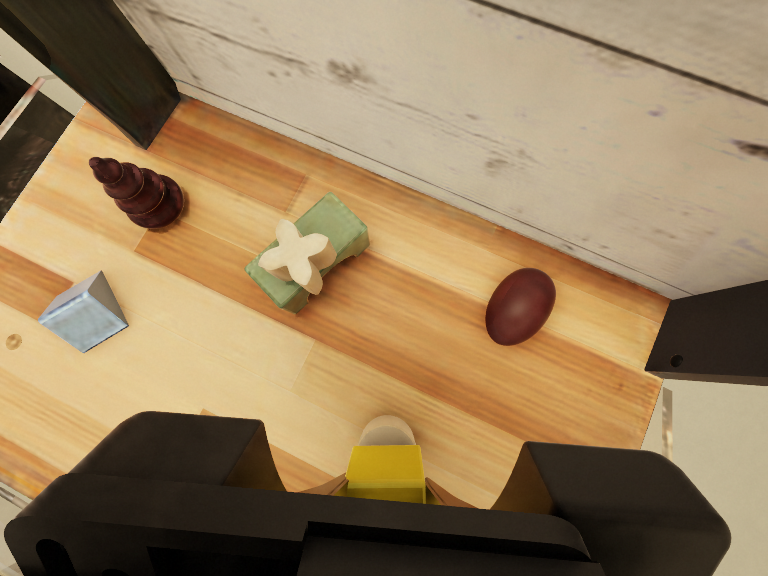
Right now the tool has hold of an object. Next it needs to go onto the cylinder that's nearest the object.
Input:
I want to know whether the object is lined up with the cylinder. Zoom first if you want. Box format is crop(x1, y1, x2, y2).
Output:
crop(310, 410, 460, 560)
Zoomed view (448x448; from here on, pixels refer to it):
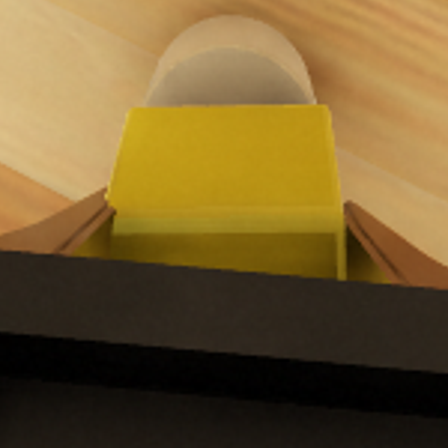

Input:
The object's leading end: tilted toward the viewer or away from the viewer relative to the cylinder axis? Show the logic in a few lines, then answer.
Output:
If it were straight, the object would be seen about 17° from end-on
It's seen about 29° from end-on
Its rear end leans 29 - 17 = 12° away from the viewer, so its leading end points toward the viewer
Answer: Toward

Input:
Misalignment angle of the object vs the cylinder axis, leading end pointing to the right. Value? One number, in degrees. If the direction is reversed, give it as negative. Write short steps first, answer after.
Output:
Leading end at (231, 201)
10 mm back along its center line: (229, 242)
If it were straight, that would be at (230, 225)
The difference has a component of 0.0 px to the right
At about 7.35 px/mm, that's 0.0 / 7.35 = 0.0 mm
Its rear end leans asin(0.0 / 10) = 0° that way
Answer: 0

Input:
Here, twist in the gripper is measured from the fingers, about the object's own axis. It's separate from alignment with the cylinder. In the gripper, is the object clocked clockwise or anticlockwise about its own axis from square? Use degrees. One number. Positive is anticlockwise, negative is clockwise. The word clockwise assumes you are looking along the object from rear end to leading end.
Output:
5

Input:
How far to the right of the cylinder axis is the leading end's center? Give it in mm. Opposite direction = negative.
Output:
0.9

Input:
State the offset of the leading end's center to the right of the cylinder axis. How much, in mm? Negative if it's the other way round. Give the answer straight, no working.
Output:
0.9

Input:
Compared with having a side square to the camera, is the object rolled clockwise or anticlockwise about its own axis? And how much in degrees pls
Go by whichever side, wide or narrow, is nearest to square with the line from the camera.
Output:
Anticlockwise, 5°

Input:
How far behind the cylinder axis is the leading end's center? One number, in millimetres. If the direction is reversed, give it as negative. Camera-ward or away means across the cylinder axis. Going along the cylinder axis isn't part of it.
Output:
6.2

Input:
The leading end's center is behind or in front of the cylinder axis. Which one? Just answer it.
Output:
Behind
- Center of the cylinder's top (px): (228, 144)
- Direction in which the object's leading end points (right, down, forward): [0.04, -0.02, 1.00]
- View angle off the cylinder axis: 14°

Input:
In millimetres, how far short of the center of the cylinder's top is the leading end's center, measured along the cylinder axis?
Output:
Unclear when looking along the axis: probably 0 to 13 mm. A look from the side would settle it.
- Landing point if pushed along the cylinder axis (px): (232, 189)
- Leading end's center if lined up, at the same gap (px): (227, 155)
